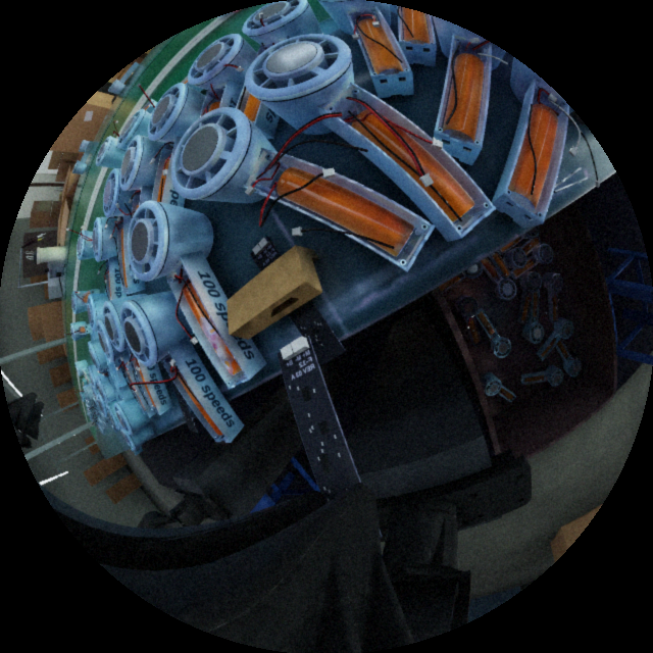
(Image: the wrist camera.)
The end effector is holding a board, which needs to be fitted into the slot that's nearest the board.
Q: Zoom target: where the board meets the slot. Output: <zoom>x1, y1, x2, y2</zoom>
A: <zoom>190, 240, 460, 510</zoom>
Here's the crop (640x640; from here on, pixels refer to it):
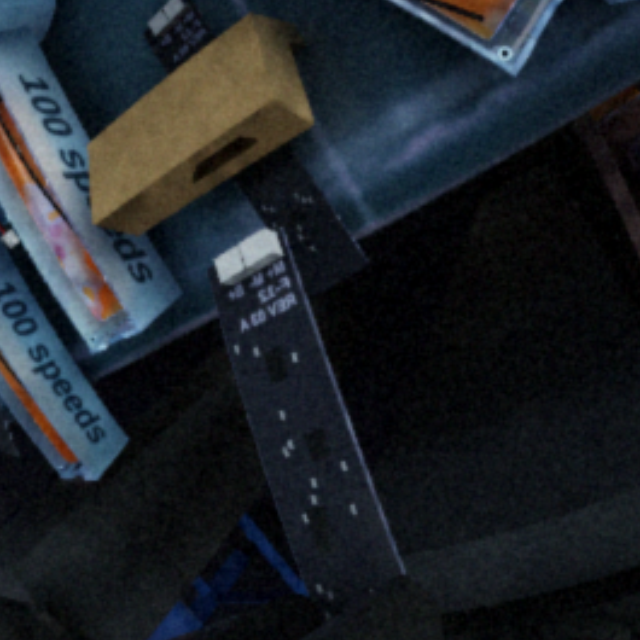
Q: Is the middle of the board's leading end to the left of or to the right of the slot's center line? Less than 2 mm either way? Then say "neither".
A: neither
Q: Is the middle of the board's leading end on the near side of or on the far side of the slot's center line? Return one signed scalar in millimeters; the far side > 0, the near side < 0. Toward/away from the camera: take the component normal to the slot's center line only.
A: -6
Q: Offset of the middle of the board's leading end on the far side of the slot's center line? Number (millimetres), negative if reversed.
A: -6
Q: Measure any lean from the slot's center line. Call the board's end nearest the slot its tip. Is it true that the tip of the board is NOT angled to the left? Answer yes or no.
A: no
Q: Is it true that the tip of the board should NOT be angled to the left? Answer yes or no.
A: yes
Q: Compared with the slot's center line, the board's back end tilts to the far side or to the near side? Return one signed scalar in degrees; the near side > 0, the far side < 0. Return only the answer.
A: 2
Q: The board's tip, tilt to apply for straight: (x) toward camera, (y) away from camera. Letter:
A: x
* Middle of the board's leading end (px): x=236, y=246
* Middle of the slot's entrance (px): x=218, y=159
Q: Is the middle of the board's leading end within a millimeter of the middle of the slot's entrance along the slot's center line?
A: No
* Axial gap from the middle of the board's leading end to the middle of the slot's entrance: 24 mm
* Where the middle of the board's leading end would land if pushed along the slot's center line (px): x=215, y=145
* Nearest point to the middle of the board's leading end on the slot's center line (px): x=239, y=257
